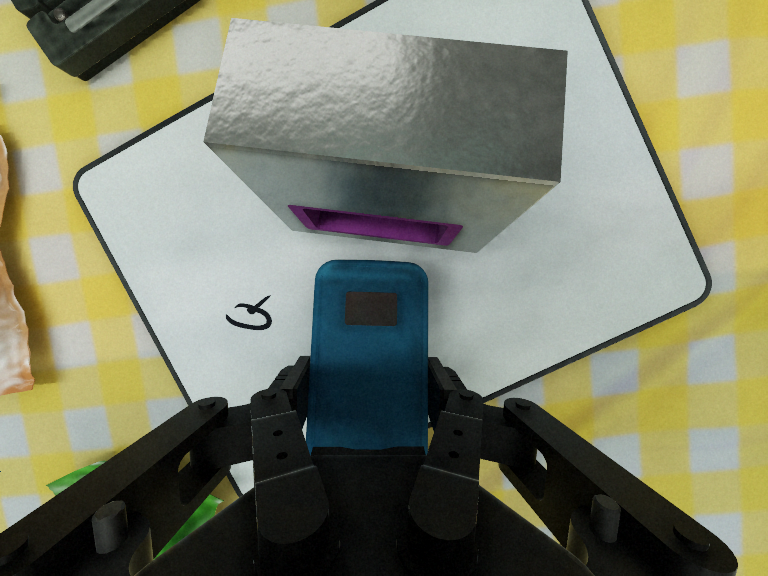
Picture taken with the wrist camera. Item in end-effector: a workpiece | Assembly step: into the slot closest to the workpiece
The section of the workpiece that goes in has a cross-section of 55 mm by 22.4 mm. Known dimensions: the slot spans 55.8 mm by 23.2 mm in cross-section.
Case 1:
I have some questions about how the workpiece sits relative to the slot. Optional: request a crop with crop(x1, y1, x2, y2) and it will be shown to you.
crop(140, 120, 510, 490)
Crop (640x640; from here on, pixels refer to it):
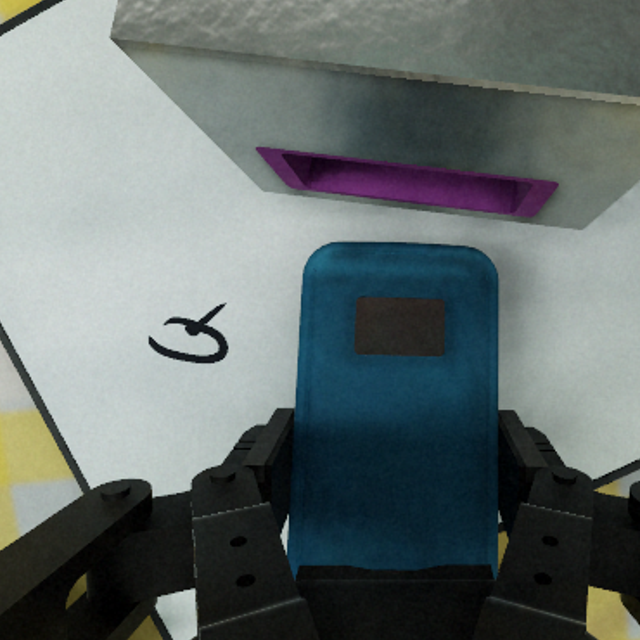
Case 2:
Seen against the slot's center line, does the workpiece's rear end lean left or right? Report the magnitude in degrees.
6.0 degrees right
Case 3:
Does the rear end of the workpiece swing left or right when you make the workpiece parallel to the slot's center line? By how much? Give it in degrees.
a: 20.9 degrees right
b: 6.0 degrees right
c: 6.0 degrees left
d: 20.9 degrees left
c
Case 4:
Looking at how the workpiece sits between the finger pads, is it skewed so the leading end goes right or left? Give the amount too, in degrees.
0.5 degrees right
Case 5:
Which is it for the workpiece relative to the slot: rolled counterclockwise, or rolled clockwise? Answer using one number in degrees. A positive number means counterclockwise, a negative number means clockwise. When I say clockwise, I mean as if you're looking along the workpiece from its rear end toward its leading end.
-4.0
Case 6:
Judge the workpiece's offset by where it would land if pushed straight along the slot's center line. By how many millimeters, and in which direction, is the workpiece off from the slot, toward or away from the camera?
32.9 mm away from the camera
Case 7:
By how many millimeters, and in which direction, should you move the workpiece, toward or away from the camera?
32.9 mm toward the camera
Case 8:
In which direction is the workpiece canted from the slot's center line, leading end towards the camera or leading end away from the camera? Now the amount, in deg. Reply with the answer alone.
0.7 degrees away
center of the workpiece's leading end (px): [402, 249]
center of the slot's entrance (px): [408, 185]
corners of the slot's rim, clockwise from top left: [279, 152], [534, 182], [516, 213], [305, 187]
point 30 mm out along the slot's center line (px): [390, 309]
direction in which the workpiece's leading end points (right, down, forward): [0.02, -0.99, 0.14]
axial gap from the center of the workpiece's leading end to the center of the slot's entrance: 8.8 mm
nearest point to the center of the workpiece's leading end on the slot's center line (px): [403, 221]
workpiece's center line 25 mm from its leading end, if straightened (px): [390, 332]
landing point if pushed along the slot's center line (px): [406, 221]
